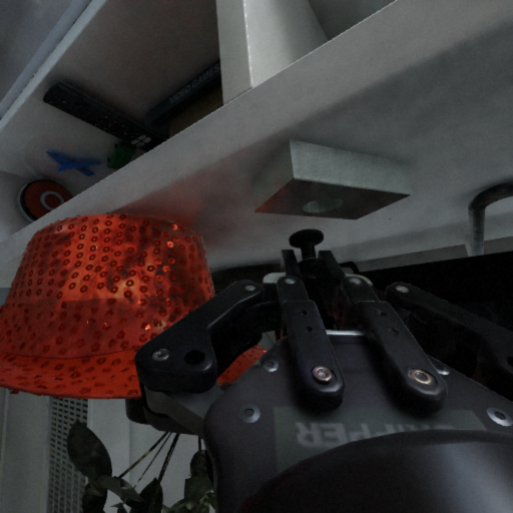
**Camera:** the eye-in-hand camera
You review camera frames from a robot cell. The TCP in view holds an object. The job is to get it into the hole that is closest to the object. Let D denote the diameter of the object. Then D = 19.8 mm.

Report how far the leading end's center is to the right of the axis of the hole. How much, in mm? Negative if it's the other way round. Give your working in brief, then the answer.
Leading end at [305, 236], hole at [322, 205]
Gap along the axis ≈ 17.6 mm
Pushed straight in, it lands at [302, 207]
Its miss has a component of 20.4 px left
Scale that way ≈ 1.74 px/mm
Offset = 20.4 / 1.74 = 11.7 mm
Final answer: -11.7
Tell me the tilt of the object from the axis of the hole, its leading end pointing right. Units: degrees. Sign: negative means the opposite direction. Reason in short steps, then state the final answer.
Leading end at [305, 236]
20 mm back along its center line: [311, 268]
If it were straight, that would be at [309, 270]
The difference has a component of 1.5 px right
At about 1.82 px/mm, that's 1.5 / 1.82 = 0.8 mm
Its tail end leans asin(0.8 / 20) = 2° that way, so its leading end points left
Final answer: -2
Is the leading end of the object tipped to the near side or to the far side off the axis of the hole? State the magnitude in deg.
far side, 12 deg
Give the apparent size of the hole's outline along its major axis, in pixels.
41 px
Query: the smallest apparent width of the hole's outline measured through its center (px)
13 px
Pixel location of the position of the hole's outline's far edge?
[322, 212]
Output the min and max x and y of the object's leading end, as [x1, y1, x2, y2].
[288, 228, 323, 244]
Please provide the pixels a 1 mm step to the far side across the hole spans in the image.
0.6
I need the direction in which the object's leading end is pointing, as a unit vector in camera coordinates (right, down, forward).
[-0.08, -0.92, 0.39]
